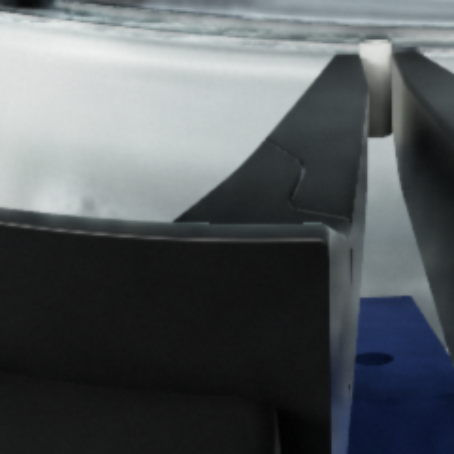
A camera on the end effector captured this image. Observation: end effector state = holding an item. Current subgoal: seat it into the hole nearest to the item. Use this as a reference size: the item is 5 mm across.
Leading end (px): (376, 133)
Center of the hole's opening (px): (373, 358)
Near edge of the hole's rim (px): (373, 365)
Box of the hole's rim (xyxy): [352, 352, 394, 365]
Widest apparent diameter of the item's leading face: 31 px
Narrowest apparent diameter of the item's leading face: 9 px
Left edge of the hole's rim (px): (352, 359)
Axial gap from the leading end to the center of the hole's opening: 39.8 mm
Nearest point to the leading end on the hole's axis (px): (373, 133)
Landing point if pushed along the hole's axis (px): (376, 368)
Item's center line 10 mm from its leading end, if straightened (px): (376, 72)
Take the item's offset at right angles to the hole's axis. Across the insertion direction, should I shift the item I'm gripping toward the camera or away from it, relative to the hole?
I should shift it away from the camera.
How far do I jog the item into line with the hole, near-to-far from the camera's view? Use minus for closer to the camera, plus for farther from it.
+4.8 mm
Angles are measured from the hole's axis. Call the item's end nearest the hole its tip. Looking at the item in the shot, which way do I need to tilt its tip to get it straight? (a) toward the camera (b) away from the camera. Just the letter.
a
